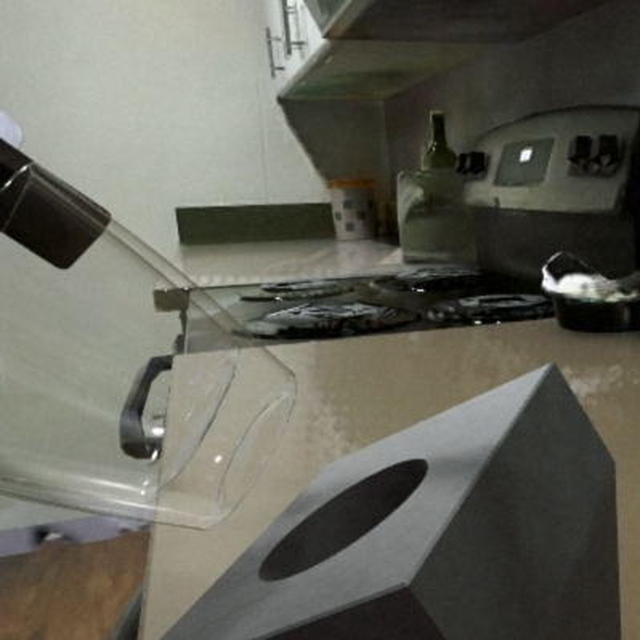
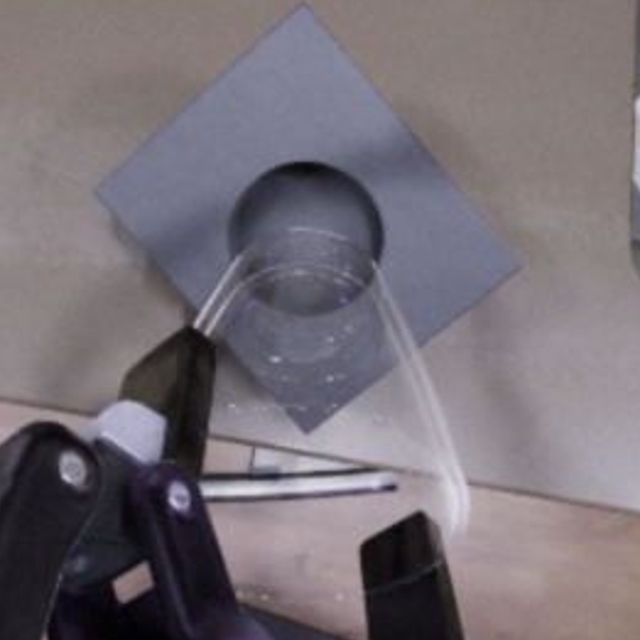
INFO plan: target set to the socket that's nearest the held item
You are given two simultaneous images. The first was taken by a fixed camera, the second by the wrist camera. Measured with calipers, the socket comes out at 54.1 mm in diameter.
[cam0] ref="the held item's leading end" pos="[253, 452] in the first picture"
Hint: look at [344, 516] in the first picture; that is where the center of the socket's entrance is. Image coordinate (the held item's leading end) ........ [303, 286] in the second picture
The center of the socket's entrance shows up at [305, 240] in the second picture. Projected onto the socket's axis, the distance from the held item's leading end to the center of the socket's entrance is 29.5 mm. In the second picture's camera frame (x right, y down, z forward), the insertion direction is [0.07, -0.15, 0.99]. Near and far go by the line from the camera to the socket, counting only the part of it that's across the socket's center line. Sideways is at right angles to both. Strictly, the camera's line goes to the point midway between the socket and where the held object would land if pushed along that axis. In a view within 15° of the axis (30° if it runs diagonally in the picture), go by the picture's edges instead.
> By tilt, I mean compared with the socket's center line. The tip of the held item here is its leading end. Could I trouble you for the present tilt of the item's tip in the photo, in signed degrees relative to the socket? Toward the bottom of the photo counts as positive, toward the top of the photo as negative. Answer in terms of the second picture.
-27.3°
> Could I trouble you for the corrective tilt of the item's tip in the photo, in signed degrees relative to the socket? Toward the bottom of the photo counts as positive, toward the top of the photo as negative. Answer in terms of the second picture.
+27.3°
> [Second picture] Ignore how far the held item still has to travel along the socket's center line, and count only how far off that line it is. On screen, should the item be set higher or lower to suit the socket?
higher
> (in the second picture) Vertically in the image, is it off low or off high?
Low
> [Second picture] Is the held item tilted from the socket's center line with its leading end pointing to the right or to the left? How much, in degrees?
Left, 2.9°
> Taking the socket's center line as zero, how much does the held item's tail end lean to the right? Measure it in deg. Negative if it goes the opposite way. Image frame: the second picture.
+2.9
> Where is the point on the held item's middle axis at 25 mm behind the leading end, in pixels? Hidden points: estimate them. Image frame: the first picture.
[161, 408]
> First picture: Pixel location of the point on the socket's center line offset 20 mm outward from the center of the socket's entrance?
[303, 459]
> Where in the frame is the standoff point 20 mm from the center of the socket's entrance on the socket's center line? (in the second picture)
[300, 250]
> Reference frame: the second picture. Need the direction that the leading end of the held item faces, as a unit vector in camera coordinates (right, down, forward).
[0.01, -0.59, 0.81]
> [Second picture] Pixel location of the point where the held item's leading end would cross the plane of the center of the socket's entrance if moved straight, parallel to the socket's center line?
[311, 267]
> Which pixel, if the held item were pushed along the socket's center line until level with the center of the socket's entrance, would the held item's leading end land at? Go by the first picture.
[317, 538]
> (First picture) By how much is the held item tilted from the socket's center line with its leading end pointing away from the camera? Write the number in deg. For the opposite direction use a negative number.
+6.7
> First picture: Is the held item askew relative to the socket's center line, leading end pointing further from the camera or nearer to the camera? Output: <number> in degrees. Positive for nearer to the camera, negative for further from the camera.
-6.7
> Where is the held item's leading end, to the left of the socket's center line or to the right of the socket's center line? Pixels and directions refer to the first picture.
Left
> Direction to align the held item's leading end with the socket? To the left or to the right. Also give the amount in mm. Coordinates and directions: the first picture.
Right, 9 mm
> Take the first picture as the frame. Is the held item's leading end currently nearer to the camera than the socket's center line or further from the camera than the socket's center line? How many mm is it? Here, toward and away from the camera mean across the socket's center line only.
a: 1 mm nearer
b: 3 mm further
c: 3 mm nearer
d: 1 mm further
c
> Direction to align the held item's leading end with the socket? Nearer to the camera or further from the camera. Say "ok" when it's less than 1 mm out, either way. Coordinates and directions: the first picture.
Further
